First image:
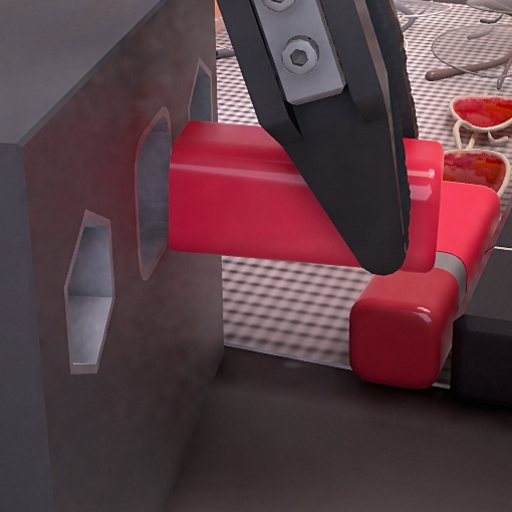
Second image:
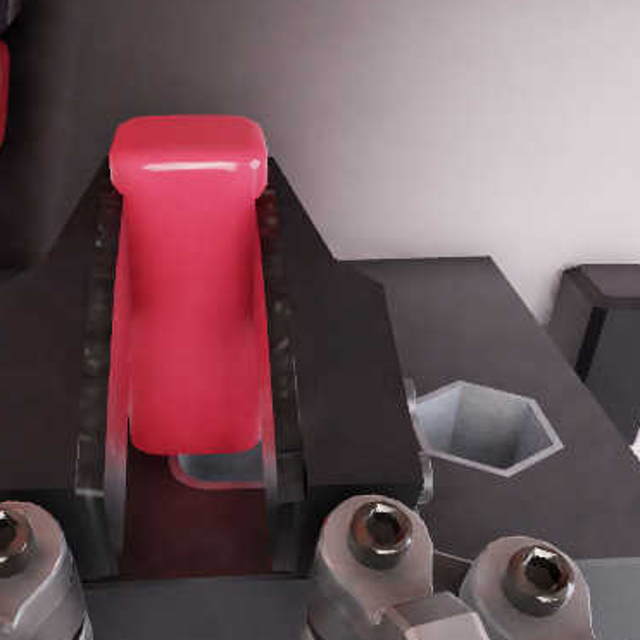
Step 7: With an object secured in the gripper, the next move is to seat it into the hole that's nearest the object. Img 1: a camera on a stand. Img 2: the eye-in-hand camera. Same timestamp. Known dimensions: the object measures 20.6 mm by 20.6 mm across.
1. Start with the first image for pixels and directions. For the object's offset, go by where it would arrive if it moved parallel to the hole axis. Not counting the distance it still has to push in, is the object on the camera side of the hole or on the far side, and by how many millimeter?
On the far side, 9 mm.

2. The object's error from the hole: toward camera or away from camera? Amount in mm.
Away from camera, 9 mm.

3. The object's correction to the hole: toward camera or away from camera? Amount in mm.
Toward camera, 9 mm.

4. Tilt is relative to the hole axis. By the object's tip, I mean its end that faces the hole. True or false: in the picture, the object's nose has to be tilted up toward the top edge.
False

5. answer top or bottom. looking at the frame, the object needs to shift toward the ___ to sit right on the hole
bottom

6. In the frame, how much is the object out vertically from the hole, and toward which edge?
1 mm, toward the top edge
